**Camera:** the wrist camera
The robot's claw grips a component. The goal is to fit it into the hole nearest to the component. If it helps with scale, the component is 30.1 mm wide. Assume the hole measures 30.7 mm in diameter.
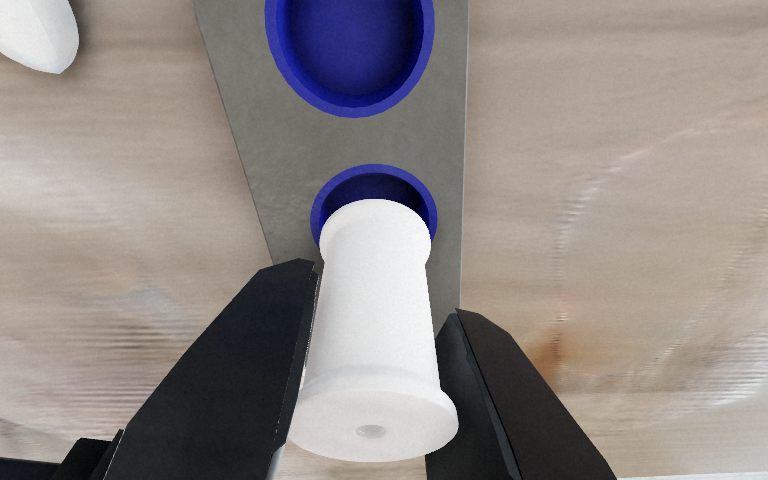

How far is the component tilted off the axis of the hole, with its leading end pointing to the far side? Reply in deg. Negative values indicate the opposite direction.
-9
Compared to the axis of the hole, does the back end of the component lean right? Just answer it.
no
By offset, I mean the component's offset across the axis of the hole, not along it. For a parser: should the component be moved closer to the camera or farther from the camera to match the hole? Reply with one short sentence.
It should be moved closer to the camera.
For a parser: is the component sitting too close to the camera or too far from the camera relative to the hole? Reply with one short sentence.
It is too far from the camera.
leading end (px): [375, 243]
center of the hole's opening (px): [374, 225]
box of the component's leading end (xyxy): [320, 198, 429, 280]
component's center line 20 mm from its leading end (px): [373, 300]
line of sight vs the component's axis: 41°
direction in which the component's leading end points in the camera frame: [0.00, -0.65, 0.76]
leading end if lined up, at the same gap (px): [374, 231]
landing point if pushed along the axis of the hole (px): [374, 237]
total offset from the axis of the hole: 4.0 mm
